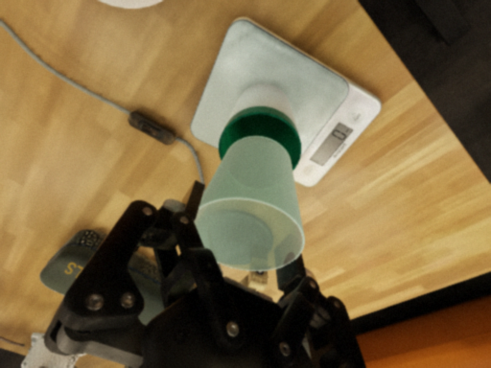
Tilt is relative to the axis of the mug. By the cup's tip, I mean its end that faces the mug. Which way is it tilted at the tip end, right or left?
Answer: right

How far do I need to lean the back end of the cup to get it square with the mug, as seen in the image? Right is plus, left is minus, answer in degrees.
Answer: 3°

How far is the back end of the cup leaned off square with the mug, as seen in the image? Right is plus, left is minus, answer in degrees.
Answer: -3°

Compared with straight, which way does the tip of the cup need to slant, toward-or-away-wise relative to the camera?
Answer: Away from the camera

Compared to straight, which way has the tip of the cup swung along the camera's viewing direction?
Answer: Toward the camera

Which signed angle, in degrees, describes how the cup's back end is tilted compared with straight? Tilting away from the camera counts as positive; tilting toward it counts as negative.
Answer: +4°

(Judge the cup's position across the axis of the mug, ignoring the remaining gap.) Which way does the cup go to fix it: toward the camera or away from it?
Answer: Toward the camera, 6.5 mm.

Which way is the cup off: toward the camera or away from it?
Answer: Away from the camera, 6.5 mm.

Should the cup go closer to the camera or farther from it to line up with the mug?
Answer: Closer
